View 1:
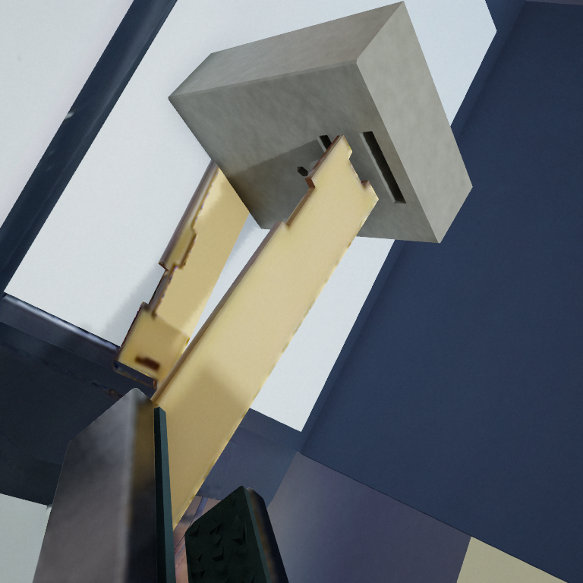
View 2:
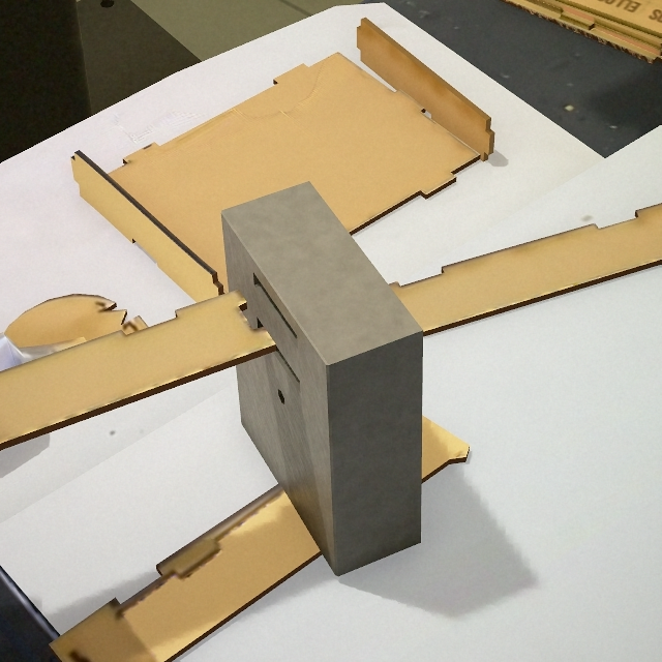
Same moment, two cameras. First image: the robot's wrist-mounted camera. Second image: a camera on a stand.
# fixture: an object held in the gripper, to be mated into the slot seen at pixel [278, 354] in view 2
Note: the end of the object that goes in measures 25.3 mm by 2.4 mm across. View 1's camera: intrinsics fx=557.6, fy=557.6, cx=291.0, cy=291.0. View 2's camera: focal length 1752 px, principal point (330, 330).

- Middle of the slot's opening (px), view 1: (340, 170)
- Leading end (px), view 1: (359, 168)
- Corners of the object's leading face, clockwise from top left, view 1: (337, 135), (343, 134), (379, 198), (373, 198)
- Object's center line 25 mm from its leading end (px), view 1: (318, 227)
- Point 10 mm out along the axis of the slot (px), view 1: (324, 191)
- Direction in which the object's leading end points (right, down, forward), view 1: [0.50, -0.77, 0.40]
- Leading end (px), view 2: (257, 319)
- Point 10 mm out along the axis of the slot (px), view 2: (244, 366)
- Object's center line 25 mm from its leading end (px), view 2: (171, 349)
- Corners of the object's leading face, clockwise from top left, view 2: (238, 289), (277, 343), (277, 350), (239, 295)
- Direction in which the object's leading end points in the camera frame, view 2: [0.90, -0.32, 0.31]
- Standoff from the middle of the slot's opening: 3.7 mm
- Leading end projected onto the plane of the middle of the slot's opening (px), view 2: (270, 314)
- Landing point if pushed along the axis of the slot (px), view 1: (364, 160)

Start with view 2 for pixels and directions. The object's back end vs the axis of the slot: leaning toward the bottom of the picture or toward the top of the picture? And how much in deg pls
1° up

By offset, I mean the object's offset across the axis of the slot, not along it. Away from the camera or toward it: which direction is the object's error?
Toward the camera.

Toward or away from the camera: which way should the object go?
Away from the camera

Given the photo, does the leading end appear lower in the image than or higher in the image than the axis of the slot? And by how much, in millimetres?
10.8 mm higher

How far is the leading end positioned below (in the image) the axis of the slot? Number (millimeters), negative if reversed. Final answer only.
-10.8

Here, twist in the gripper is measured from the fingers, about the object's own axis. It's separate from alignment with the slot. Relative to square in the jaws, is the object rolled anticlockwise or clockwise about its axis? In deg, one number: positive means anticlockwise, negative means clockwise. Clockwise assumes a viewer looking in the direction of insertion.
-11

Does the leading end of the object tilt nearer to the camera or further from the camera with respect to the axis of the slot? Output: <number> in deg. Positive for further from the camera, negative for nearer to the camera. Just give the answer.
1

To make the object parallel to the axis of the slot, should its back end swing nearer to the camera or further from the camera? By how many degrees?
1° further

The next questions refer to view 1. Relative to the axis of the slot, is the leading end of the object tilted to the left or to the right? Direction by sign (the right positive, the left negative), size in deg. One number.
-1
